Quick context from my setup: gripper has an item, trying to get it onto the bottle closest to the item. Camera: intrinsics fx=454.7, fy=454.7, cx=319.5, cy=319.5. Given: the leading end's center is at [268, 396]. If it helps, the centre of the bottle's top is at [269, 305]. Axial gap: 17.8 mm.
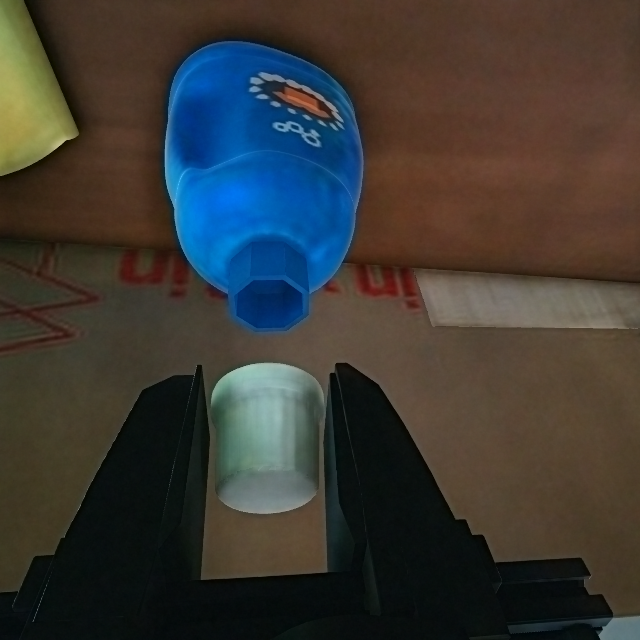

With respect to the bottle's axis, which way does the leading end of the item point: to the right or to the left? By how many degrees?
0°

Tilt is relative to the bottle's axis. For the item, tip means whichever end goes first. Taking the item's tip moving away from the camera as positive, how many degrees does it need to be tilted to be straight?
-3°

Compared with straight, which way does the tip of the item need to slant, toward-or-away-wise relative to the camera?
Toward the camera

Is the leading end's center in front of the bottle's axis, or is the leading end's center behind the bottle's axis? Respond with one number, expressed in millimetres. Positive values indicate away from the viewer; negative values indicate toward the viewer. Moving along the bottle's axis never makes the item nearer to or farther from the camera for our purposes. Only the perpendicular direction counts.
+12.5

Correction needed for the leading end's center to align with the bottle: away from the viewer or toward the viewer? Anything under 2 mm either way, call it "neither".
toward

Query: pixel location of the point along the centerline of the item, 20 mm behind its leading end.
[268, 475]

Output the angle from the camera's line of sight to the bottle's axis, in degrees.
45°

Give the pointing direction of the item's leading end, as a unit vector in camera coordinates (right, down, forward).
[-0.08, -0.70, 0.71]

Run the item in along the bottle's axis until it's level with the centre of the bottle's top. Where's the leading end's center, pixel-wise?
[268, 338]

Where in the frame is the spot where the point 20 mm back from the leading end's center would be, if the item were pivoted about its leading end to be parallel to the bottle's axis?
[268, 478]
